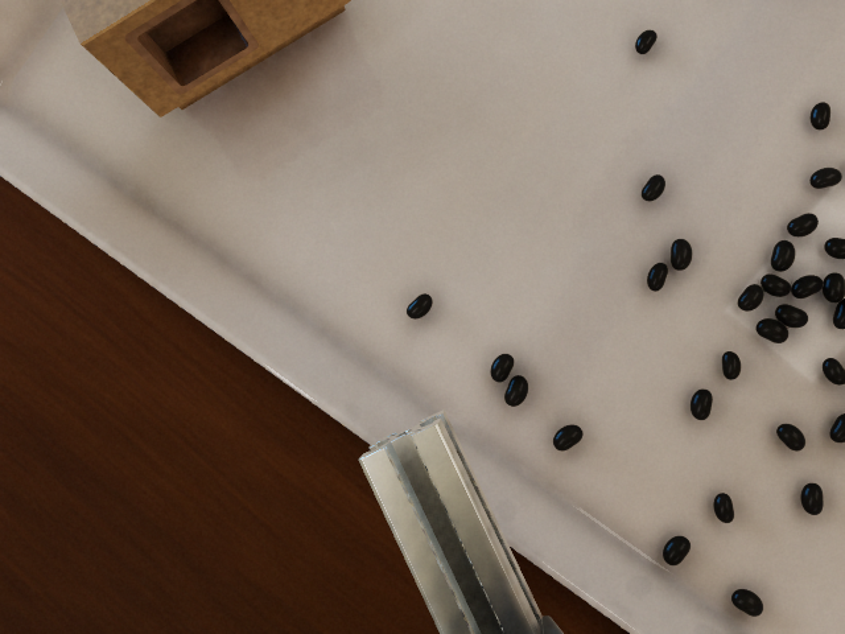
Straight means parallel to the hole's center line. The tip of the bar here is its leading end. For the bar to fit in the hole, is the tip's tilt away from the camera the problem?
No

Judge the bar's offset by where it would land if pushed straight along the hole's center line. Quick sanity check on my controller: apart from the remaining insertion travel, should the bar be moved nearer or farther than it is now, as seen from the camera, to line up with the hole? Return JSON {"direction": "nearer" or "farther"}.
{"direction": "nearer"}

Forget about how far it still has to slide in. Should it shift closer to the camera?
Yes
